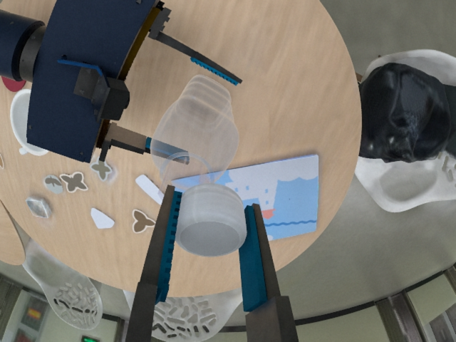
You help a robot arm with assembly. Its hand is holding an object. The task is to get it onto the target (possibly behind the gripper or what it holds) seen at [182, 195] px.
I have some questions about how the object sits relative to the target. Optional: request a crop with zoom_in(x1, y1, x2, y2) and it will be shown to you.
zoom_in(90, 140, 270, 320)
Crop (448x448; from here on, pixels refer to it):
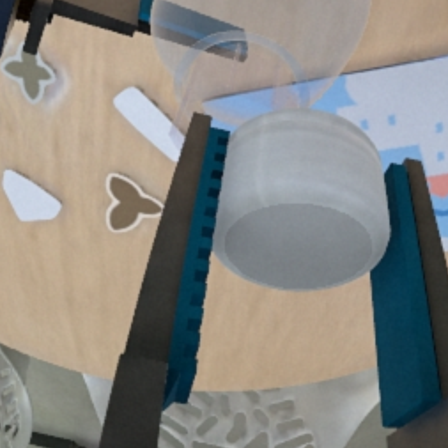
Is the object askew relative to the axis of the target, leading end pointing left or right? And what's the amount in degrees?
0.6° left
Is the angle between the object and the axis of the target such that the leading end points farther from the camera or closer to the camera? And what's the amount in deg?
3.3° closer
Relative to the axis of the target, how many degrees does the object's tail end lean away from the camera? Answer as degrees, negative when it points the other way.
+3.3
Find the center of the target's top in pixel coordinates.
(231, 139)
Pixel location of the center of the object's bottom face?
(299, 163)
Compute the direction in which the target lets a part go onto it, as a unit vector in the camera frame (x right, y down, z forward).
[-0.04, -0.54, 0.84]
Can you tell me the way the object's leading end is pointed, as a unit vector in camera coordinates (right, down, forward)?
[-0.04, -0.59, 0.81]
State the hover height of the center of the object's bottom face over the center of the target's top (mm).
7.6
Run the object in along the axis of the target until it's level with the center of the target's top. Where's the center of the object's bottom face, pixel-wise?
(300, 139)
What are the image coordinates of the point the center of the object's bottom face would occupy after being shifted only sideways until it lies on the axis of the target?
(226, 162)
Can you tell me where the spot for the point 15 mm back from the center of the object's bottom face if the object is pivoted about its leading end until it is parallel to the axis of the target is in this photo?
(298, 217)
